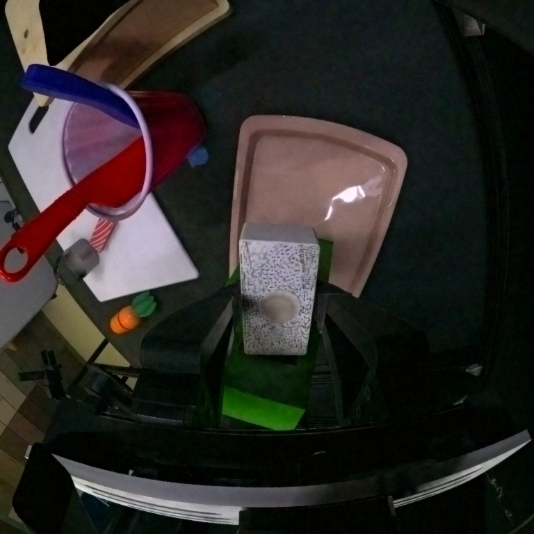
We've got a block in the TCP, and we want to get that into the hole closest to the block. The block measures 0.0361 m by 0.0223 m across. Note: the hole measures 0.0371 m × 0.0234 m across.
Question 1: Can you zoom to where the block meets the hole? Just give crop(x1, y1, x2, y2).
crop(150, 170, 380, 400)
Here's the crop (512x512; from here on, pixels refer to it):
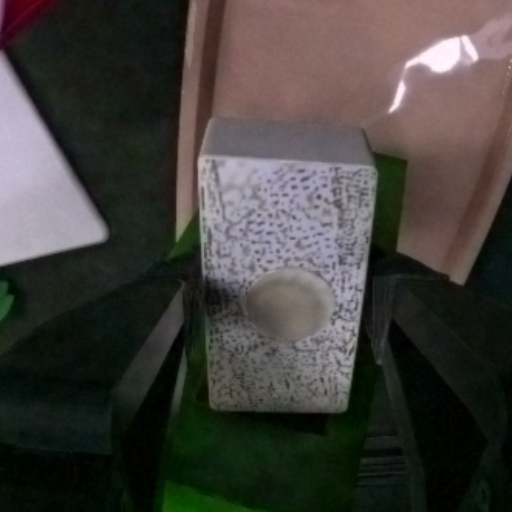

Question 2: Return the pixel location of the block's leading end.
(278, 384)

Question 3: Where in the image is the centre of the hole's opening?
(271, 388)

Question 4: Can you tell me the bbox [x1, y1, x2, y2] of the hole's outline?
[194, 341, 342, 439]

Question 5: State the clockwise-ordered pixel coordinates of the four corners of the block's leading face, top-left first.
(216, 355), (340, 358), (346, 413), (210, 411)

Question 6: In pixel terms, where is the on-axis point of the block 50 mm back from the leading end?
(284, 229)

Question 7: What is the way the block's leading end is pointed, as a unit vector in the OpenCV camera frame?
[-0.01, 0.86, 0.50]

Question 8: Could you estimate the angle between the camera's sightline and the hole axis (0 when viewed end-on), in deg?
37 degrees

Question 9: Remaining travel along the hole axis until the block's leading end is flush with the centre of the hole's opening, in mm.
2.9 mm

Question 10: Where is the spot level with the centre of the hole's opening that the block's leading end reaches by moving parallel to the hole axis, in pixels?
(277, 390)

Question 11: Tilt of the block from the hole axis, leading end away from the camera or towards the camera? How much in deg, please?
Towards, 7 degrees

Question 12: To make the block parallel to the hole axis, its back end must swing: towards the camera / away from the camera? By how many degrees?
Towards, 7 degrees

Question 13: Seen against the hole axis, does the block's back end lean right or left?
Left

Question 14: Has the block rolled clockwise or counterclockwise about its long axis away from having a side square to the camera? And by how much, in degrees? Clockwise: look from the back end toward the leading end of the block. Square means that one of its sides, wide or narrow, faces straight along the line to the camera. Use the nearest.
Counterclockwise, 1 degree

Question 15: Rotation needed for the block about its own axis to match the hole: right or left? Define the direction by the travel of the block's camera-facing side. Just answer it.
Left

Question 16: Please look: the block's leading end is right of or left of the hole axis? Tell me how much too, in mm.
Right, 1.8 mm

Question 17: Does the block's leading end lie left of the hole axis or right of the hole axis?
Right
